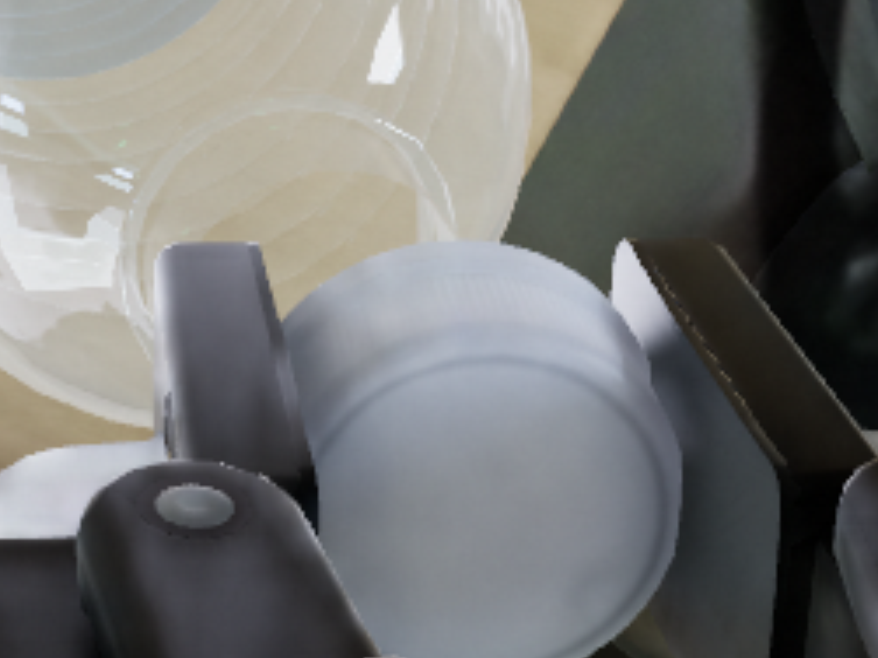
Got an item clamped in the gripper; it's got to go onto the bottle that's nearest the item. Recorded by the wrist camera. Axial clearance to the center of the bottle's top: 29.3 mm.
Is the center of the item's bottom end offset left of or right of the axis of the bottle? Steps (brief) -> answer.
Leading end at x=445, y=427, bottle at x=292, y=263
Gap along the axis ≈ 29.3 mm
Pushed straight on, it lands at x=333, y=253
Its miss has a component of 40.3 px right
Scale that way ≈ 12.33 px/mm
Offset = 40.3 / 12.33 = 3.3 mm
=> Right
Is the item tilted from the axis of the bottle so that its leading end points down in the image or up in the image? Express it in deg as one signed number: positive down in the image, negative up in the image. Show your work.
Leading end at x=445, y=427
10 mm back along its center line: x=471, y=506
If it were straight, that would be at x=492, y=500
The difference has a component of 4.5 px down in the image
At about 13.86 px/mm, that's 4.5 / 13.86 = 0.3 mm
Its back end leans asin(0.3 / 10) = 2° that way, so its leading end points up in the image
=> -2
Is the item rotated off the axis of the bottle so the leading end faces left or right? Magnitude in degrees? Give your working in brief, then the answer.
Leading end at x=445, y=427
10 mm back along its center line: x=471, y=506
If it were straight, that would be at x=492, y=500
The difference has a component of 20.0 px left
At about 15.09 px/mm, that's 20.0 / 15.09 = 1.3 mm
Its back end leans asin(1.3 / 10) = 7° that way, so its leading end points right
=> 7 degrees right
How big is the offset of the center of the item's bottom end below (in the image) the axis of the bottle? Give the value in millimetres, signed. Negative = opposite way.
-0.6
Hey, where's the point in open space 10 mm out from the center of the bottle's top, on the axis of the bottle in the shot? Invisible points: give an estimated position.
x=325, y=317
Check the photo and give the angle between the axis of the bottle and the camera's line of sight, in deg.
28
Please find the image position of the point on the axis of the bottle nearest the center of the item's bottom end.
x=398, y=439
